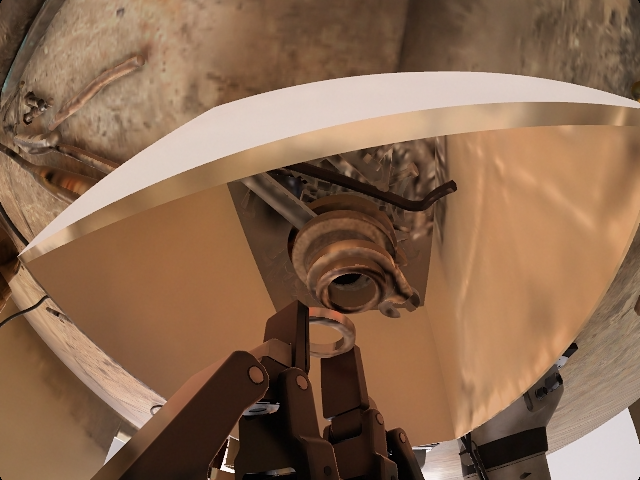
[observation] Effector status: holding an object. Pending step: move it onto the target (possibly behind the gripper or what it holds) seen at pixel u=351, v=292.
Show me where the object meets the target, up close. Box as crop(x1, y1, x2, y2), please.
crop(200, 240, 410, 450)
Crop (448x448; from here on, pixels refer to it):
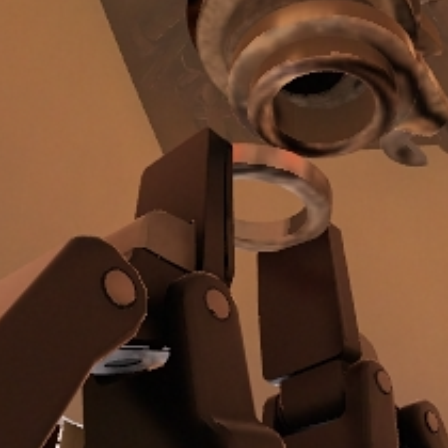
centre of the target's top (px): (324, 112)
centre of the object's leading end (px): (253, 193)
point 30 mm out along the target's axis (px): (322, 218)
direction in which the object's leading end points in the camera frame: [0.10, -0.58, 0.80]
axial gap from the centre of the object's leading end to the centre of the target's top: 16.1 mm
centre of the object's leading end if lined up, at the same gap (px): (323, 165)
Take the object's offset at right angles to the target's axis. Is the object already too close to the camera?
No
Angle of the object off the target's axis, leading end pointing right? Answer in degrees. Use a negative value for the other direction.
+1
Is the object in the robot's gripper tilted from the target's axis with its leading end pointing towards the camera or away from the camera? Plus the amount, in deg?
1° towards
